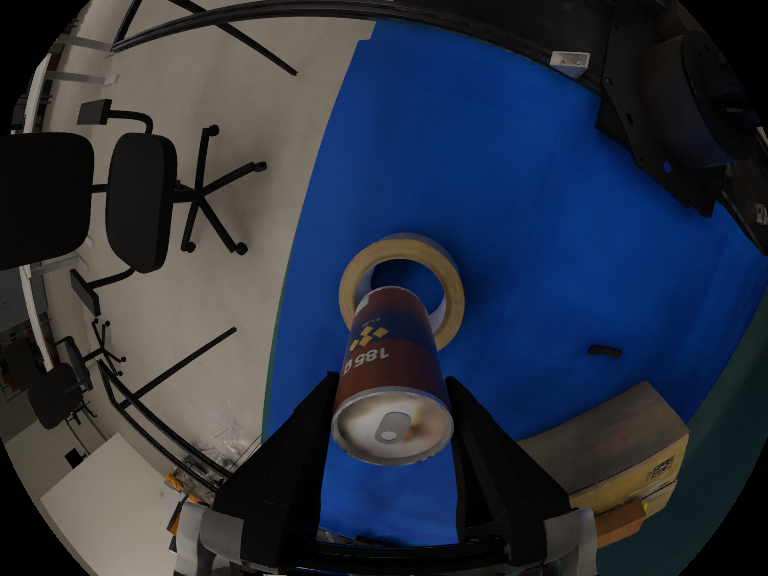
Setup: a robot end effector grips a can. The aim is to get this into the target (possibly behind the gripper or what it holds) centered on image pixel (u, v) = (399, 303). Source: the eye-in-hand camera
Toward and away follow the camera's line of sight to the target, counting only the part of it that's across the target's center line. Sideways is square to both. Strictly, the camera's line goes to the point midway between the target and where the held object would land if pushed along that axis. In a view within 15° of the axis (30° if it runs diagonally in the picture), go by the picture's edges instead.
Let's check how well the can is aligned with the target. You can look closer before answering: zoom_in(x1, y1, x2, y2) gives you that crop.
zoom_in(260, 190, 510, 440)
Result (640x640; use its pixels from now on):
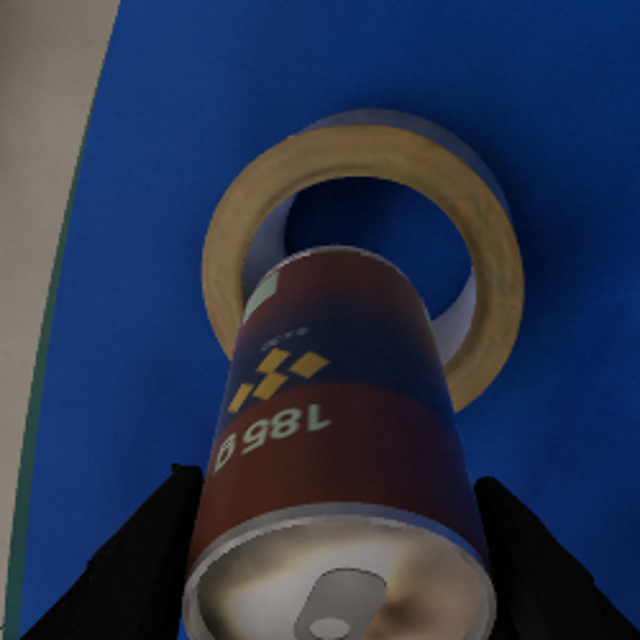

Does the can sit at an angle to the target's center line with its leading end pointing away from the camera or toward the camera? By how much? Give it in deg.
toward, 1 degree

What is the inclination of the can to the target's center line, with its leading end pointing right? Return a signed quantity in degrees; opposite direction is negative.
-12

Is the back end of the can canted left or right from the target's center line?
right

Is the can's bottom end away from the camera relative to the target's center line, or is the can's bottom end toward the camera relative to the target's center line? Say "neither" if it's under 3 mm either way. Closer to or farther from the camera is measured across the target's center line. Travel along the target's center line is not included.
neither

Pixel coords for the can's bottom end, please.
(335, 328)

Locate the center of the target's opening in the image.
(355, 290)

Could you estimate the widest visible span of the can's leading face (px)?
179 px

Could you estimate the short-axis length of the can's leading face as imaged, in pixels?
157 px

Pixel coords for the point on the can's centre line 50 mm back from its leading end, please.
(337, 436)

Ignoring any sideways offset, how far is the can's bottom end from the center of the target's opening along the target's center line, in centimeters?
3.39 cm

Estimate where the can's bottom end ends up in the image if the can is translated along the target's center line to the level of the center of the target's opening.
(354, 288)
